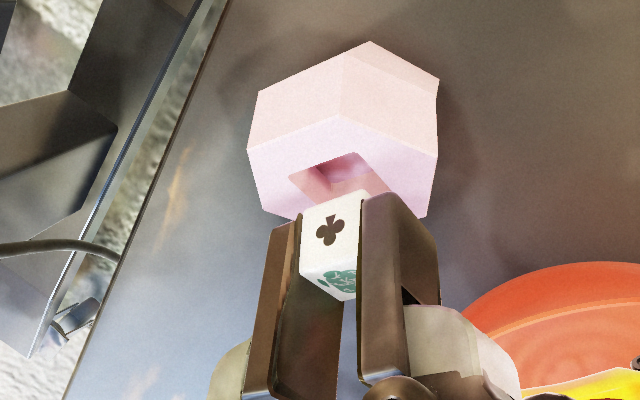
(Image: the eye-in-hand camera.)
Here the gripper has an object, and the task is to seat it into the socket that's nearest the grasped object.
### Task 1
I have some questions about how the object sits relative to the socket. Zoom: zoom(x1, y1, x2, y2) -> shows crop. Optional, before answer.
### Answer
zoom(300, 120, 510, 330)
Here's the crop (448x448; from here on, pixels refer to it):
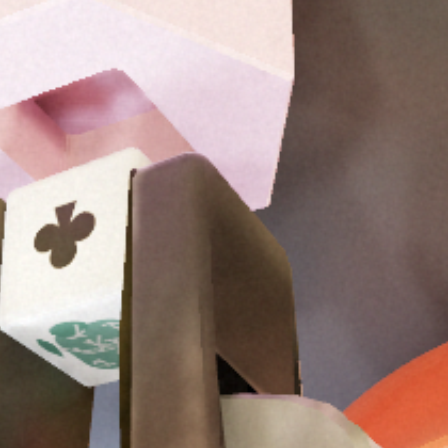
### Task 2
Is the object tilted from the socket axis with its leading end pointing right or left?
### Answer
Left
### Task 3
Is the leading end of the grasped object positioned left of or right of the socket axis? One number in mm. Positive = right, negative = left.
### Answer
2.7
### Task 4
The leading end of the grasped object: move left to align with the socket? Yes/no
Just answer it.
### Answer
Yes
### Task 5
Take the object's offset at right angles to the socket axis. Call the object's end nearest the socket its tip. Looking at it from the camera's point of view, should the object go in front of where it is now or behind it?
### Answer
front
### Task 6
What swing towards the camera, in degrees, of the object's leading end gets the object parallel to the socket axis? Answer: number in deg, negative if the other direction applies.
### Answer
0.6
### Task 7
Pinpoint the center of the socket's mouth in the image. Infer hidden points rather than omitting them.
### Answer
(89, 142)
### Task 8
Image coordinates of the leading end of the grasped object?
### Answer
(111, 203)
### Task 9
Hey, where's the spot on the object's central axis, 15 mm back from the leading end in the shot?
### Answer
(107, 336)
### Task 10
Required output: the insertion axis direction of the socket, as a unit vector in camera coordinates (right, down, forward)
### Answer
[0.09, -0.83, 0.55]
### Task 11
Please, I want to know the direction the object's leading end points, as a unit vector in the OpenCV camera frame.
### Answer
[0.06, -0.82, 0.56]
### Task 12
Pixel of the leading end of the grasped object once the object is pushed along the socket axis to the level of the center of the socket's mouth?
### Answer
(114, 154)
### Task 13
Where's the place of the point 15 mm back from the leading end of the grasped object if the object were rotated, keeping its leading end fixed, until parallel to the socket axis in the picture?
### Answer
(102, 336)
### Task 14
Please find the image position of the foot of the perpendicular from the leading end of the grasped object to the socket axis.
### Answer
(85, 191)
